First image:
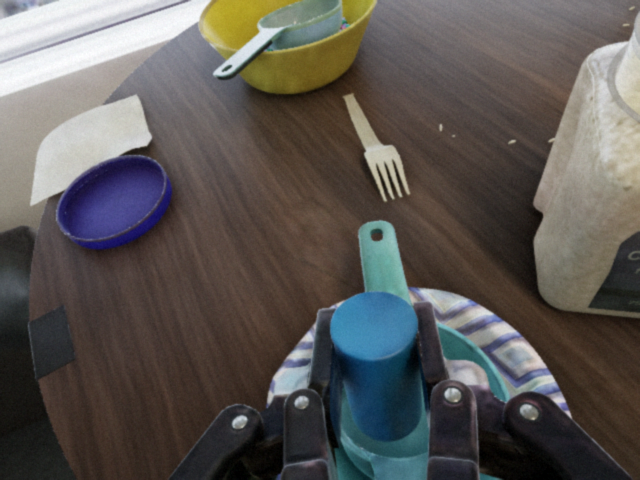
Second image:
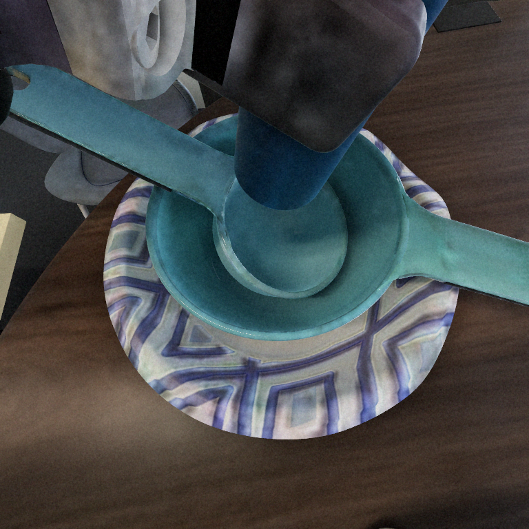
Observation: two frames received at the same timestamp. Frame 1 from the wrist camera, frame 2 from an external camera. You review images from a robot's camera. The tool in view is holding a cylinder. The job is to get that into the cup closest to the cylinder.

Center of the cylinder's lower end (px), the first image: (386, 407)
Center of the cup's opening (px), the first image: (407, 407)
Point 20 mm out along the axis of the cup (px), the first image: (407, 393)
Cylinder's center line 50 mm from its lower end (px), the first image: (376, 338)
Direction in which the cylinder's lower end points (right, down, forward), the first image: [0.17, 0.75, 0.64]
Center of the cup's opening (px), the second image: (275, 206)
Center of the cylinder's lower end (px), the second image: (279, 170)
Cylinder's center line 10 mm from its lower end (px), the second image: (286, 149)
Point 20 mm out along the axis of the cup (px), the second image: (274, 167)
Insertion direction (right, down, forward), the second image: [0.04, 0.33, 0.94]
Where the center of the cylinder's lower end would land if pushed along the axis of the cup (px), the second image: (279, 183)
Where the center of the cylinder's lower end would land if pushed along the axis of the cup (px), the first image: (386, 412)

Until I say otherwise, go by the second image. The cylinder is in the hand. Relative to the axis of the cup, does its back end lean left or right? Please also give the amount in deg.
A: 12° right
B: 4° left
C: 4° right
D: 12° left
A

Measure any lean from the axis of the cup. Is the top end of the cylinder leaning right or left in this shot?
Right.

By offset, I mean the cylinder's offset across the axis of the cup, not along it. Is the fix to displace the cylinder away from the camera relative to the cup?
No

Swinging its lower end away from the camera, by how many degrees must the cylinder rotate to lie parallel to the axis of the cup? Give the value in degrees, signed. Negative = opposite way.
-3

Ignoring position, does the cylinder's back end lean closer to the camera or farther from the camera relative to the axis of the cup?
Closer
